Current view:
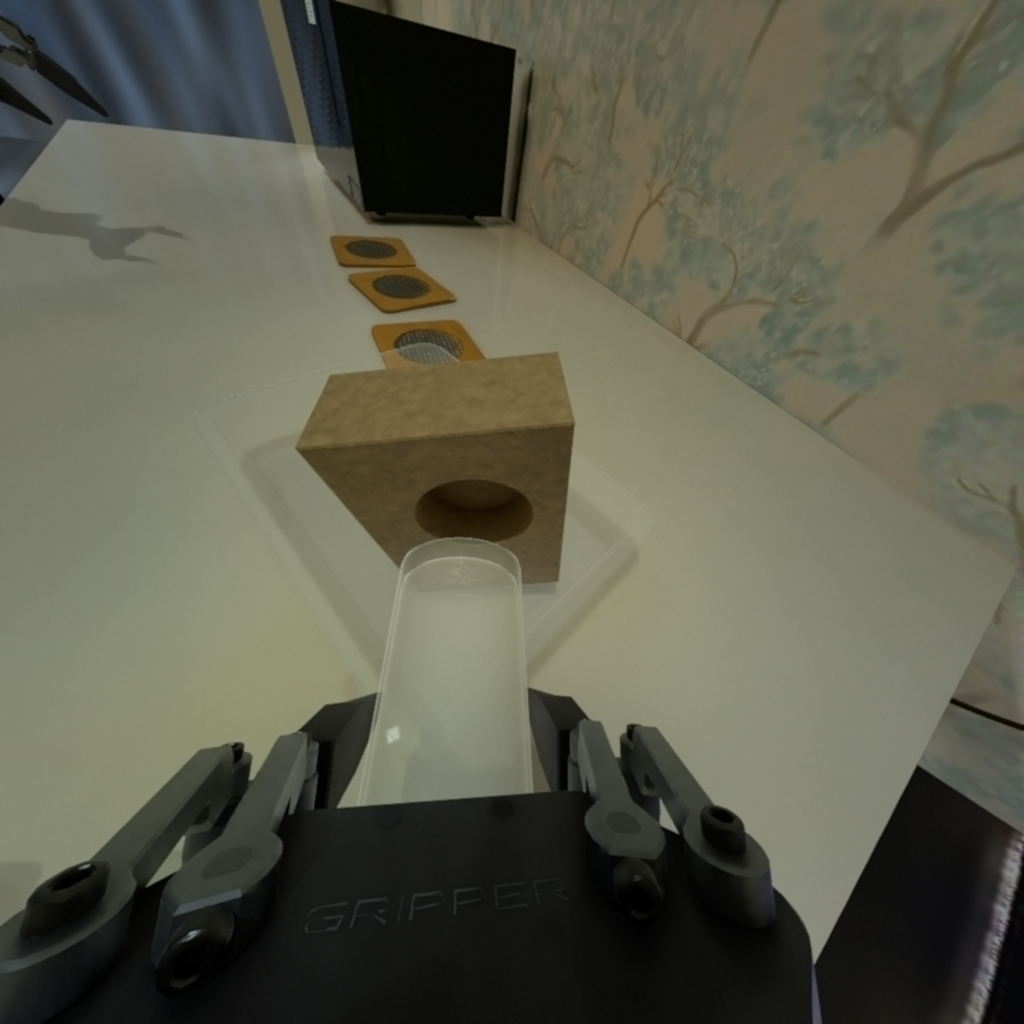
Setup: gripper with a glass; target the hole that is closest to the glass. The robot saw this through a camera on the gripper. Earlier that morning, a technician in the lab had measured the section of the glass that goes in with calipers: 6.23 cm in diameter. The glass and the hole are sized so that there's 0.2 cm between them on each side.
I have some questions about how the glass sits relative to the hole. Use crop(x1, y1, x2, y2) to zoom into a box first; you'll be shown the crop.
crop(280, 260, 780, 760)
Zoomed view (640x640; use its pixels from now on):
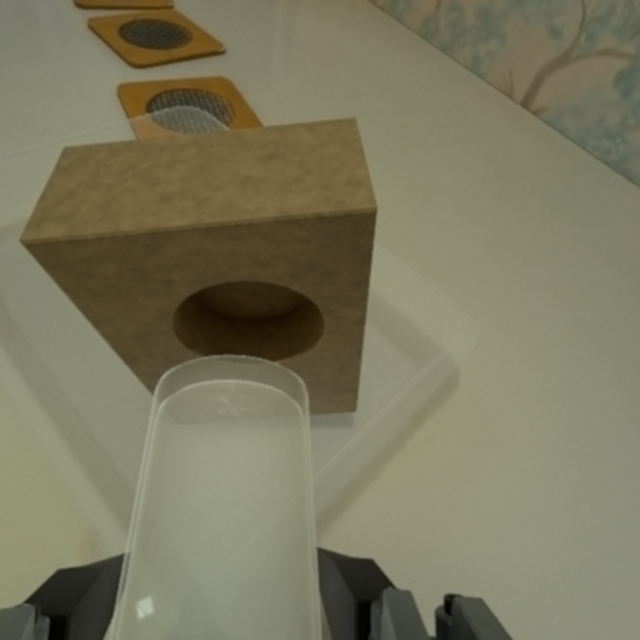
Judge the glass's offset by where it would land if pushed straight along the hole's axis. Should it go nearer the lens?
Yes
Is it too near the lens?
No
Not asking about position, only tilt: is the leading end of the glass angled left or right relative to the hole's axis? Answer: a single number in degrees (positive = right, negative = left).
1
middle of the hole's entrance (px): [249, 330]
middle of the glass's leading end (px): [233, 389]
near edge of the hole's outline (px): [252, 280]
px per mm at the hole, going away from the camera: 1.3
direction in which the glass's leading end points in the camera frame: [-0.04, -0.81, 0.58]
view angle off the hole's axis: 56 deg
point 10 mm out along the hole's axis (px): [249, 349]
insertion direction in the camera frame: [-0.05, -0.82, 0.57]
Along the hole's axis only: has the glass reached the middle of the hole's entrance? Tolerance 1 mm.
no
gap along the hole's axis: 24.9 mm
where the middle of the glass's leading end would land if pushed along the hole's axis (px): [236, 340]
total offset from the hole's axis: 10.3 mm
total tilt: 1 deg
